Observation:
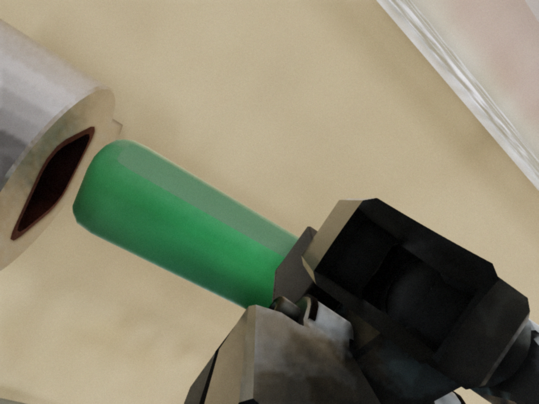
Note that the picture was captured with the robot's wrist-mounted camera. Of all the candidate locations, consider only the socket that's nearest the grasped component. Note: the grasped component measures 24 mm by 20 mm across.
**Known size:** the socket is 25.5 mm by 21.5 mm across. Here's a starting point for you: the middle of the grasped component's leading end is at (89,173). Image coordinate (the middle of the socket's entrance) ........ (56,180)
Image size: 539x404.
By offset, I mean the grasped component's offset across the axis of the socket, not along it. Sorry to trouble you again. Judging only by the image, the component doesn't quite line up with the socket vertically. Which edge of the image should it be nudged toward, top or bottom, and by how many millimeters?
Bottom, 5.6 mm
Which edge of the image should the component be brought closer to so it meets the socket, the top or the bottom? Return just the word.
bottom
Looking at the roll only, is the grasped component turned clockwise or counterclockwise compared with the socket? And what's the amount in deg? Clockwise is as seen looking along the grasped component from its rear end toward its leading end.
14° counterclockwise
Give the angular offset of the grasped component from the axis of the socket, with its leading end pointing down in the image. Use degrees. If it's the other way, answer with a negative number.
0
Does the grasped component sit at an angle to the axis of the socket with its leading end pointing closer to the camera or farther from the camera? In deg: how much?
1° farther
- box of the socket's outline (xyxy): [18, 134, 89, 231]
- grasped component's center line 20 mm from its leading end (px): (159,211)
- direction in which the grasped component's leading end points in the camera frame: [-0.82, -0.50, -0.28]
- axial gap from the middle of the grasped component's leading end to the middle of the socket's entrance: 5.3 mm
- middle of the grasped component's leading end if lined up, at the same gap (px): (76,191)
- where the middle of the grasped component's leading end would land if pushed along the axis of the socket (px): (68,162)
